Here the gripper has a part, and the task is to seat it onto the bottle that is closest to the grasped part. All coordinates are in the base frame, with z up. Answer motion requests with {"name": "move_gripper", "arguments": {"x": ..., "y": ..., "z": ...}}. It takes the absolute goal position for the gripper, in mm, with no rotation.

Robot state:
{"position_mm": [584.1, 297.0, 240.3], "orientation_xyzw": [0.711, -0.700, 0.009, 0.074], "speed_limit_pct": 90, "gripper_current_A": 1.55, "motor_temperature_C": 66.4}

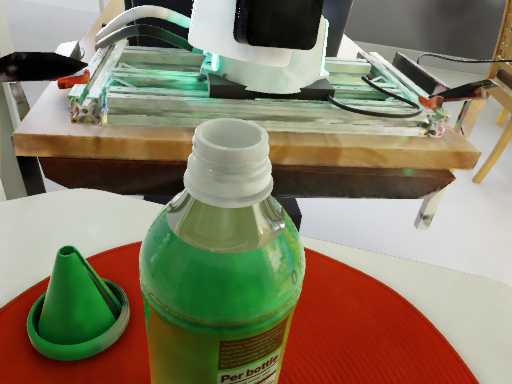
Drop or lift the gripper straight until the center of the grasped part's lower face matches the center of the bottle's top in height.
{"name": "move_gripper", "arguments": {"x": 584.1, "y": 297.0, "z": 212.5}}
